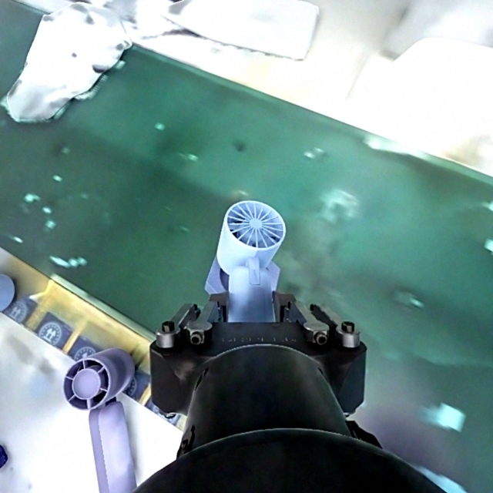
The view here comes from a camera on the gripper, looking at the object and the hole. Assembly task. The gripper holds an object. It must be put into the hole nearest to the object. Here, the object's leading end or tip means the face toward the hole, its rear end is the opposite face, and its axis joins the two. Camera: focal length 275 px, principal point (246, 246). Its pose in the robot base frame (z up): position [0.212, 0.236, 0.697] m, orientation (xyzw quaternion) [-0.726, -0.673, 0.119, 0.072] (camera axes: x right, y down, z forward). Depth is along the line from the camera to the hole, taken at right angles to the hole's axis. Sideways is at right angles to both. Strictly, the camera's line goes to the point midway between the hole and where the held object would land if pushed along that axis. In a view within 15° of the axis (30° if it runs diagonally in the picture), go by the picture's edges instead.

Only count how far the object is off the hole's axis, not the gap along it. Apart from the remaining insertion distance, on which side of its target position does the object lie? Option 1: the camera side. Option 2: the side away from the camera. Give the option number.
2
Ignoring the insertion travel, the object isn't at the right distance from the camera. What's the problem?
It's too far from the camera.
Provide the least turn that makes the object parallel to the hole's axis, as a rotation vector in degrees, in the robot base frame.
[2, 8, -2]
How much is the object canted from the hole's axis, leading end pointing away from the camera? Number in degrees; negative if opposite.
-8
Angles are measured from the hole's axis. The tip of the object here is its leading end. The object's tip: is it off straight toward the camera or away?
Toward, by 8°.
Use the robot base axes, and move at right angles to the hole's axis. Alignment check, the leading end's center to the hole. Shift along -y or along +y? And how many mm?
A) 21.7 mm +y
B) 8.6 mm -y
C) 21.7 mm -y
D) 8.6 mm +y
D
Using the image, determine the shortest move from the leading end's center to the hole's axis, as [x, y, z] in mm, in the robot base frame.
[7.4, 8.6, -1.3]
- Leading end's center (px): (242, 257)
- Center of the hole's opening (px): (245, 275)
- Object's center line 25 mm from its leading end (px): (247, 243)
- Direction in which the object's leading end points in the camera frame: [-0.23, 0.56, 0.80]
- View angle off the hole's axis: 24 degrees
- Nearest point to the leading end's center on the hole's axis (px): (251, 264)
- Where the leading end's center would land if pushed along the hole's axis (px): (236, 268)
